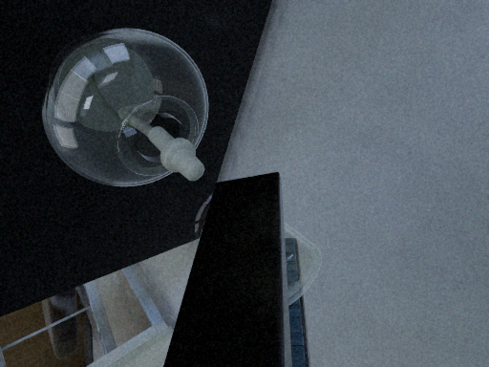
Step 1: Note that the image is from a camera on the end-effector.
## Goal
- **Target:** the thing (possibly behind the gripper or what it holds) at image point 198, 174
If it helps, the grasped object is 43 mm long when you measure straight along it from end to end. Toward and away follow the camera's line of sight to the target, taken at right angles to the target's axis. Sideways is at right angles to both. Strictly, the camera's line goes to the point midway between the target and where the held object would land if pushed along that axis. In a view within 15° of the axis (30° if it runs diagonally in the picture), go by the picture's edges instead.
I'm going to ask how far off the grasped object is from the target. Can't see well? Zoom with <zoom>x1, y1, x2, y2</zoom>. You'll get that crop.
<zoom>160, 130, 290, 260</zoom>
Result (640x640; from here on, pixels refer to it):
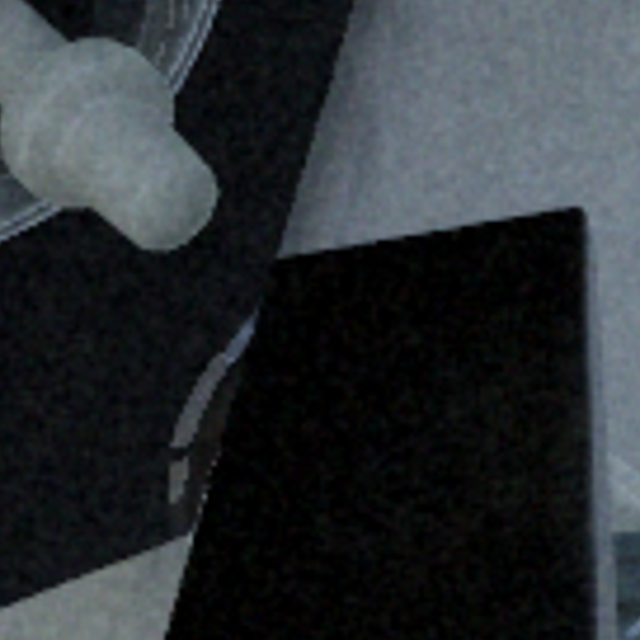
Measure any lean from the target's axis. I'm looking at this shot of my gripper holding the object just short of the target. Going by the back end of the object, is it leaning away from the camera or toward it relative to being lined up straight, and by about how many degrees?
Toward the camera, 15°
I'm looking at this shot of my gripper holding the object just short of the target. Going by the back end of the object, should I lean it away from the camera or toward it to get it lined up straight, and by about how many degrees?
Away from the camera, 15°
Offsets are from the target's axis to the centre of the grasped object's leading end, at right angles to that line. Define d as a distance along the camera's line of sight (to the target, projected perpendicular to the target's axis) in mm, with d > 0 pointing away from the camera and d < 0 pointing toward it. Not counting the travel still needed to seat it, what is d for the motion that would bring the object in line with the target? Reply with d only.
-3
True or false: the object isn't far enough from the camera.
False
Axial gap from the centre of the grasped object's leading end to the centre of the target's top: 27 mm
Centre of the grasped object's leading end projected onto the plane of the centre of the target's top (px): [173, 257]
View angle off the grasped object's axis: 47°
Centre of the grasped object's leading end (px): [344, 429]
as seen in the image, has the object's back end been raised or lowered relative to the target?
it's been raised.
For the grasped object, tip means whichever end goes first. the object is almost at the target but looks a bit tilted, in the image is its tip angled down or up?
its tip is angled down.
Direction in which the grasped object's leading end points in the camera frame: [-0.57, -0.40, 0.71]
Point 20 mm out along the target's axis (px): [312, 341]
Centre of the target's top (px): [185, 218]
